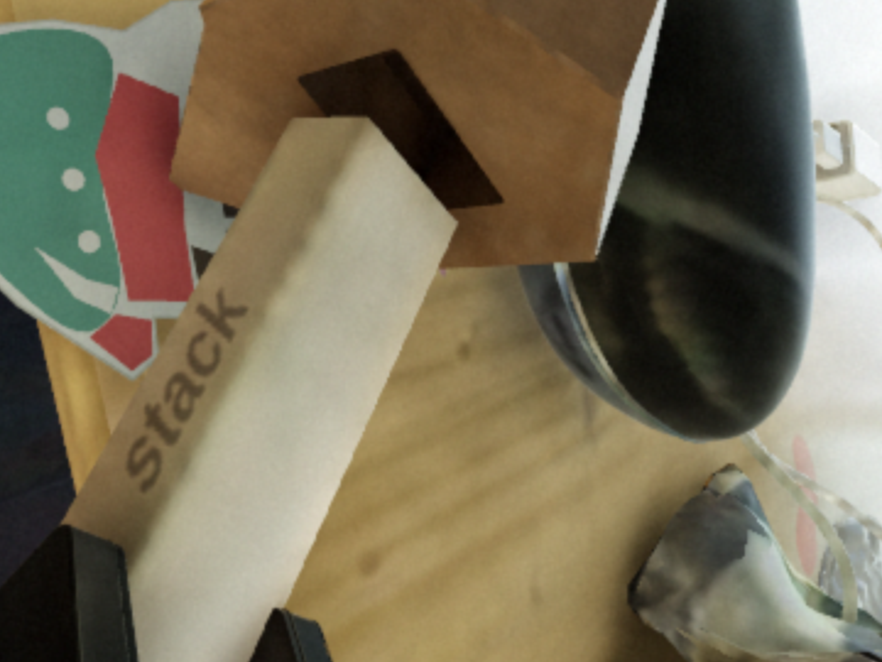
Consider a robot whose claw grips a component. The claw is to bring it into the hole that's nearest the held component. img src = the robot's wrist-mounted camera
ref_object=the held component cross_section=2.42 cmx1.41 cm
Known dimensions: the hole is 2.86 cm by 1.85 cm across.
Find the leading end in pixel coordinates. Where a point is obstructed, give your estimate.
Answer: (377, 170)

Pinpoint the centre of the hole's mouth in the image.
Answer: (401, 141)

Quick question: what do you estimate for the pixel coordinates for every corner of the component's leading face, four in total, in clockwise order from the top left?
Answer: (290, 115), (369, 114), (460, 223), (384, 215)

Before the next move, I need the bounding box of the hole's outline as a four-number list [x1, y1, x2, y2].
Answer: [294, 47, 506, 214]

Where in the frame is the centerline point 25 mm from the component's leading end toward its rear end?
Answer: (296, 331)

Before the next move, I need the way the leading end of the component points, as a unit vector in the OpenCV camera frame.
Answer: [0.42, -0.84, 0.36]

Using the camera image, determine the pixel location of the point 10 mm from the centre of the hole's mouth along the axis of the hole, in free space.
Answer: (372, 194)

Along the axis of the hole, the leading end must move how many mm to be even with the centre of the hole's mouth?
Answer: 5 mm

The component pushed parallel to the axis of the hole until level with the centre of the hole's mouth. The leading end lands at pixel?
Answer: (391, 145)

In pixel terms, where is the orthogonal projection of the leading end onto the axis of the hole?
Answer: (387, 167)

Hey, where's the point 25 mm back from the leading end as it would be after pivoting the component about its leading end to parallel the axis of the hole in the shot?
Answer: (296, 319)

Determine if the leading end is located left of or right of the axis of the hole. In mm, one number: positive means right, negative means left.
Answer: -1

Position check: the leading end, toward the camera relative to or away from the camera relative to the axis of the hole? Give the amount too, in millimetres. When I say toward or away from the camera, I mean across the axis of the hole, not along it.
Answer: 2 mm away

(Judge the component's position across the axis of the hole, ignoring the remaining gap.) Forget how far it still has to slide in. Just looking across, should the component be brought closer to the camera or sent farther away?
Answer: closer

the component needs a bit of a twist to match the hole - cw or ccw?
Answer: ccw

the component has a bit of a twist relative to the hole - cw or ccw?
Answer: cw

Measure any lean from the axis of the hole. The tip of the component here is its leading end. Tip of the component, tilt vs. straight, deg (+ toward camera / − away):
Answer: 10°
